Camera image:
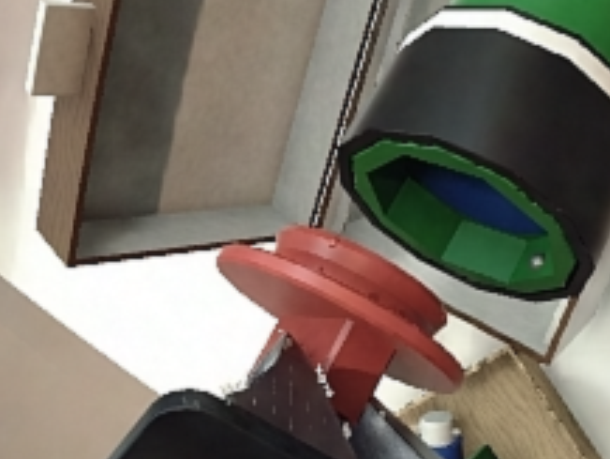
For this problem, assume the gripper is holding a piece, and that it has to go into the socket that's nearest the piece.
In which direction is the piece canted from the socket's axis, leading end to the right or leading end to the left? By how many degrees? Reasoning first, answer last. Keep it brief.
Leading end at (364, 274)
20 mm back along its center line: (320, 356)
If it were straight, that would be at (318, 353)
The difference has a component of 2.9 px to the right
At about 4.82 px/mm, that's 2.9 / 4.82 = 0.6 mm
Its back end leans asin(0.6 / 20) = 2° that way, so its leading end points to the left
=> 2° left

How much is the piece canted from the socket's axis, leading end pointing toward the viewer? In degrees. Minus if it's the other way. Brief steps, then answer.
If it were straight, the piece would be seen about 71° from end-on
It's seen about 77° from end-on
Its back end leans 77 - 71 = 6° away from the viewer, so its leading end points toward the viewer
=> 6

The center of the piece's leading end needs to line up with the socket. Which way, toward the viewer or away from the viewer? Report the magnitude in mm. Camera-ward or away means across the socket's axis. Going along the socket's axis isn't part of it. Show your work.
Leading end at (364, 274), socket at (459, 223)
Gap along the axis ≈ 18.1 mm
Pushed straight in, it lands at (403, 207)
Its miss has a component of 12.7 px away from the viewer
Scale that way ≈ 1.9 px/mm
Offset = 12.7 / 1.9 = 6.7 mm
=> 6.7 mm toward
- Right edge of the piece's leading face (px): (450, 319)
